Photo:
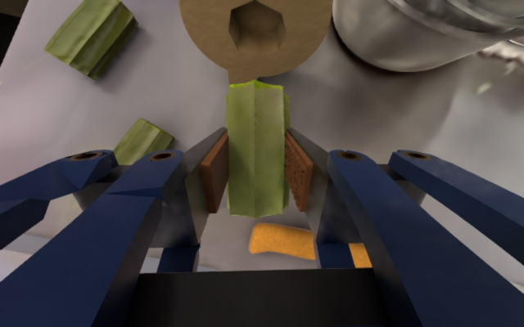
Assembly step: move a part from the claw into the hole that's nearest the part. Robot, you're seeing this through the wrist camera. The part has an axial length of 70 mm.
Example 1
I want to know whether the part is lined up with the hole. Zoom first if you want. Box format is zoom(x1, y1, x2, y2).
zoom(110, 0, 410, 300)
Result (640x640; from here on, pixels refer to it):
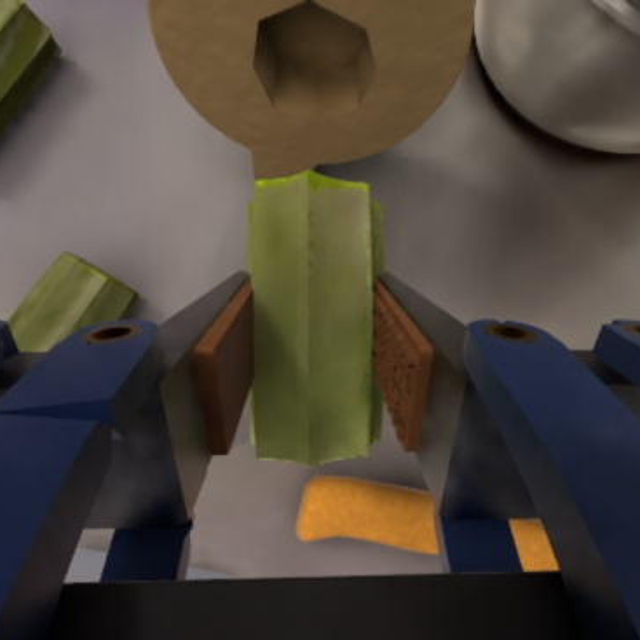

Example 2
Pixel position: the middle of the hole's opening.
(312, 72)

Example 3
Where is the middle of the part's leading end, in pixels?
(312, 201)

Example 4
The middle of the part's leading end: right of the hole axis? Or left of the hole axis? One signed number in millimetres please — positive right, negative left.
1

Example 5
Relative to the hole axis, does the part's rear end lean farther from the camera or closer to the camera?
Farther

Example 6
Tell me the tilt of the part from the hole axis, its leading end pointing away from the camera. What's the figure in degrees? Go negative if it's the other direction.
-6

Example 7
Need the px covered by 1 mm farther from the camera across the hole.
2.7

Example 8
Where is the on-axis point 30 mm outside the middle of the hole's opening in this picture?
(311, 156)

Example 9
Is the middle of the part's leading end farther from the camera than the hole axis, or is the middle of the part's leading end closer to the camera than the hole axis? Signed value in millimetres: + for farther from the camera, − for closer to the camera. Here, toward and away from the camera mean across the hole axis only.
-12

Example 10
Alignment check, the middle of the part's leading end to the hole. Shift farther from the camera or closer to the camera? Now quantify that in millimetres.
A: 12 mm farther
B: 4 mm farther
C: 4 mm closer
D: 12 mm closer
A

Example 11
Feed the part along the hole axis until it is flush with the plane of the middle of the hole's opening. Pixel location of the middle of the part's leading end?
(315, 36)

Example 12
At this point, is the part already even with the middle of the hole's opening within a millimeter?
No

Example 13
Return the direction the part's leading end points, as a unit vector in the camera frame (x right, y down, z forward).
[0.00, -1.00, -0.02]
